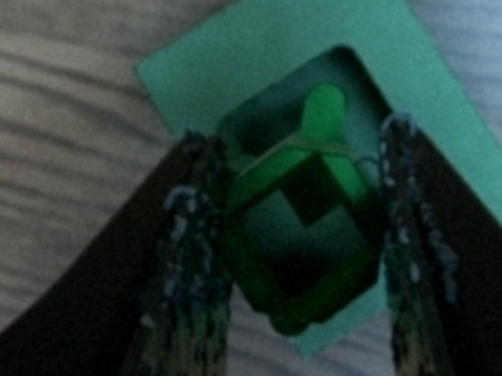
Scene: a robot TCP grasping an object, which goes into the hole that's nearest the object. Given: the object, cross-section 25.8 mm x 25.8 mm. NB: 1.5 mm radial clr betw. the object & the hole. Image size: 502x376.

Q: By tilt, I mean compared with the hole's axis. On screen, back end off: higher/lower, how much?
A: Higher, 2°
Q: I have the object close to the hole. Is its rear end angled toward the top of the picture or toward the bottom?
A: Top
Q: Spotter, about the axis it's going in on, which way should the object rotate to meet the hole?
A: Clockwise
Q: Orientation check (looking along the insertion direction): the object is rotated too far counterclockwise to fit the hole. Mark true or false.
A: True
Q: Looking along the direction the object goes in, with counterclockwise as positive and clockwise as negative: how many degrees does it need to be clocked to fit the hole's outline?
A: -3°
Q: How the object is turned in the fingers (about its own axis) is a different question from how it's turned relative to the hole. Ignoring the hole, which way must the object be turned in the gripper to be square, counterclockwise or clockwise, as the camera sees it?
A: It must be turned clockwise in the gripper.
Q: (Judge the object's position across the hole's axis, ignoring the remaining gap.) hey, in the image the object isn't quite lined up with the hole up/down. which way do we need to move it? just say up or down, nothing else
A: up
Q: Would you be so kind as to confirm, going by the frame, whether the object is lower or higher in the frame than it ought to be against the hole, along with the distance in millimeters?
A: Lower, 5.3 mm
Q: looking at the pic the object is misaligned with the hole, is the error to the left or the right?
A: to the left
